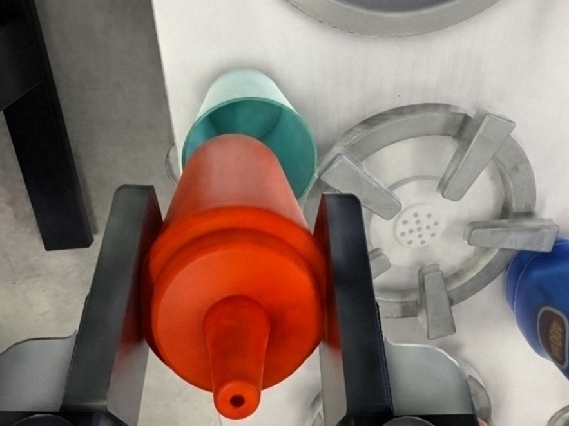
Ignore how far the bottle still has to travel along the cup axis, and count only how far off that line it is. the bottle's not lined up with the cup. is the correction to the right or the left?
to the right
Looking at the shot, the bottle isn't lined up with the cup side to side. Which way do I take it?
Right
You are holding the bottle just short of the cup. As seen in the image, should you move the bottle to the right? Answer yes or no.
Yes
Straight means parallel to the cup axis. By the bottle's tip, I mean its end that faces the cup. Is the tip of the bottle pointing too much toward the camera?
No
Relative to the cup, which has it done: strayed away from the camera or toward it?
away
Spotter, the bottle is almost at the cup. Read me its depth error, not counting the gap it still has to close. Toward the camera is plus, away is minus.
-3.9 mm
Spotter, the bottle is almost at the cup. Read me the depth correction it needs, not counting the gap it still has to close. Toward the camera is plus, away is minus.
+3.9 mm
